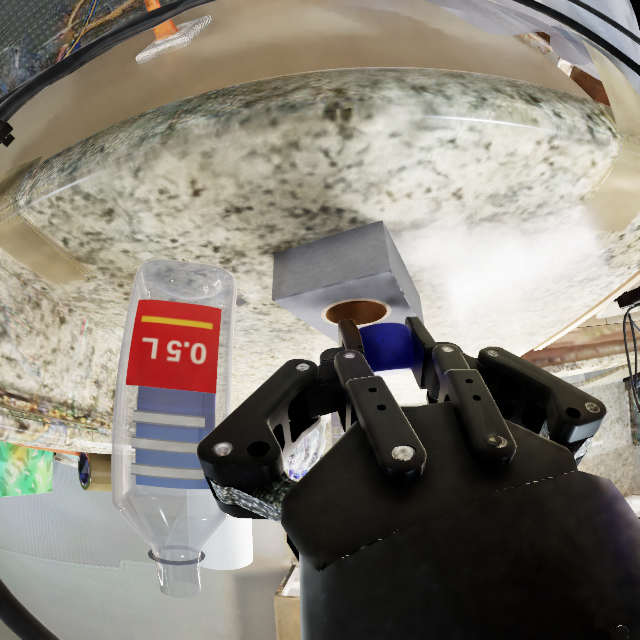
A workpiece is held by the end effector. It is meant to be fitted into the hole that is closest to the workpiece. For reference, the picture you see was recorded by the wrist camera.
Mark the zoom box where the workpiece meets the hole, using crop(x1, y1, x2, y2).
crop(300, 260, 490, 450)
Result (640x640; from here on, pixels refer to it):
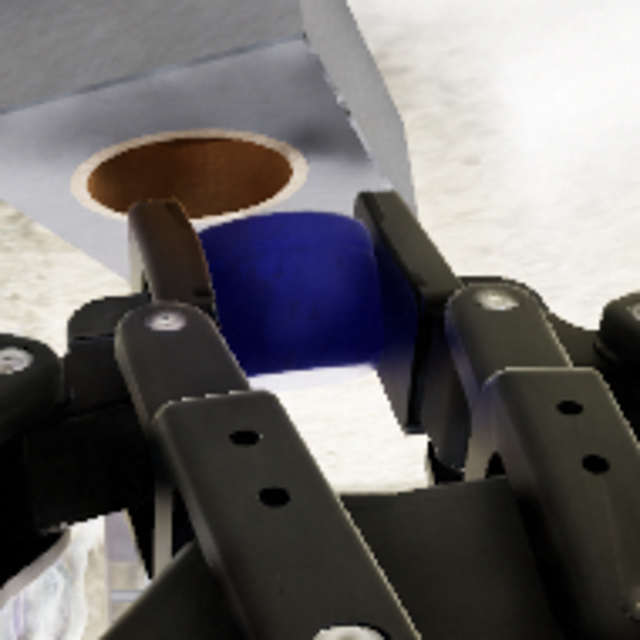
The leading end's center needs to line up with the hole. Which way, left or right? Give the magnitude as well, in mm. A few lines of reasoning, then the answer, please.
Leading end at (271, 235), hole at (189, 182)
Gap along the axis ≈ 10.4 mm
Pushed straight in, it lands at (265, 172)
Its miss has a component of 75.9 px right
Scale that way ≈ 6.34 px/mm
Offset = 75.9 / 6.34 = 12.0 mm
Final answer: left, 12.0 mm
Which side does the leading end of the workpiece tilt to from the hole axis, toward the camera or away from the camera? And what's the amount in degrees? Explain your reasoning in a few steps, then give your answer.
Leading end at (271, 235)
20 mm back along its center line: (284, 364)
If it were straight, that would be at (282, 362)
The difference has a component of 3.2 px away from the camera
At about 1.54 px/mm, that's 3.2 / 1.54 = 2.1 mm
Its back end leans asin(2.1 / 20) = 6° that way, so its leading end points toward the camera
Final answer: toward, 6°
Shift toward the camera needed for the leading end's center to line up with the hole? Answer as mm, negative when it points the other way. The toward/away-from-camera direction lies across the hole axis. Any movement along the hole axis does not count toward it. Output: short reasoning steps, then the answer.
Leading end at (271, 235), hole at (189, 182)
Gap along the axis ≈ 10.4 mm
Pushed straight in, it lands at (265, 172)
Its miss has a component of 2.5 px toward the camera
Scale that way ≈ 2.5 px/mm
Offset = 2.5 / 2.5 = 1.0 mm
Final answer: -1.0
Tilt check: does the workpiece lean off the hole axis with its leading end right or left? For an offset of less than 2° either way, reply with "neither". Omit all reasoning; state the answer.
neither
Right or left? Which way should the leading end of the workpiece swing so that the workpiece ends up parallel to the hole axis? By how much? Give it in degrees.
right, 1°
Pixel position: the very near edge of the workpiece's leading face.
(273, 209)
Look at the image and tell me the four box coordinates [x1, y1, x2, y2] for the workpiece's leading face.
[174, 207, 368, 259]
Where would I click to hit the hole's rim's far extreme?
(196, 219)
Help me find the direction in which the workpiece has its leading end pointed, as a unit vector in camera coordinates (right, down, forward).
[-0.06, -0.96, 0.29]
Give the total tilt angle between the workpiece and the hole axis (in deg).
6°
